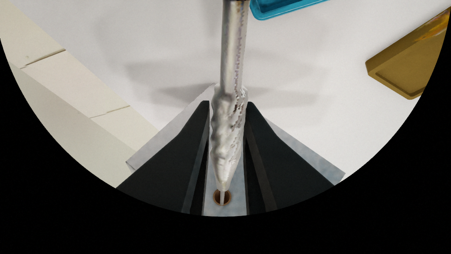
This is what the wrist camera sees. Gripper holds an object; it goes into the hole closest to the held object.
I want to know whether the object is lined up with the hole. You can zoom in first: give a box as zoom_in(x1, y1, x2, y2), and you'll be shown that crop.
zoom_in(170, 154, 270, 254)
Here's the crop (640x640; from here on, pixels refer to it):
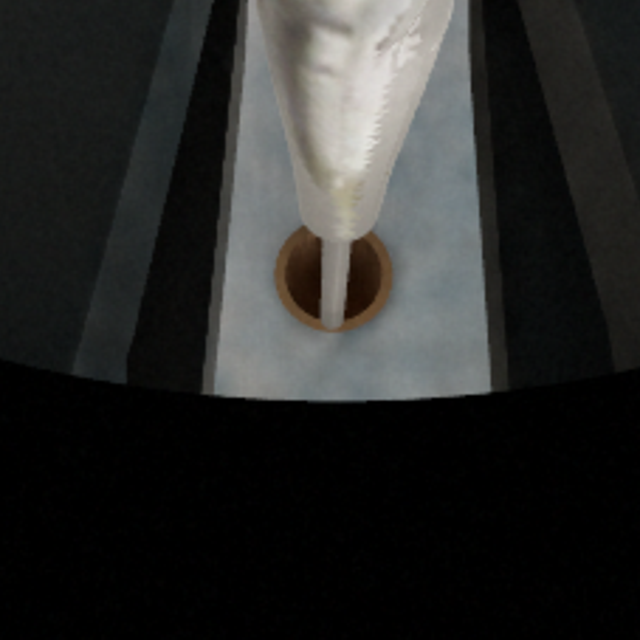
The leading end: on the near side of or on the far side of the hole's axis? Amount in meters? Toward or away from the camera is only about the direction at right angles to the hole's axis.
0.0048 m to the near side
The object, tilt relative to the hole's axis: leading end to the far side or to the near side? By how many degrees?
10.9 deg to the near side
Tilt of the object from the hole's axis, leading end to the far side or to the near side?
near side
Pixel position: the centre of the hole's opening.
[333, 274]
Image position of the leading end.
[331, 318]
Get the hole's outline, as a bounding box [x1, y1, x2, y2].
[285, 228, 381, 321]
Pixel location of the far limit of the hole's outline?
[336, 227]
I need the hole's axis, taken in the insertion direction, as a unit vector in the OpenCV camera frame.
[-0.03, 0.52, 0.86]
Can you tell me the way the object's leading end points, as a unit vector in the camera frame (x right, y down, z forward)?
[-0.04, 0.67, 0.74]
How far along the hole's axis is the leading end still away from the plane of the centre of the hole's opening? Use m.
0.0022 m
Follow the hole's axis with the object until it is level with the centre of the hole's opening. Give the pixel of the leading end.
[331, 326]
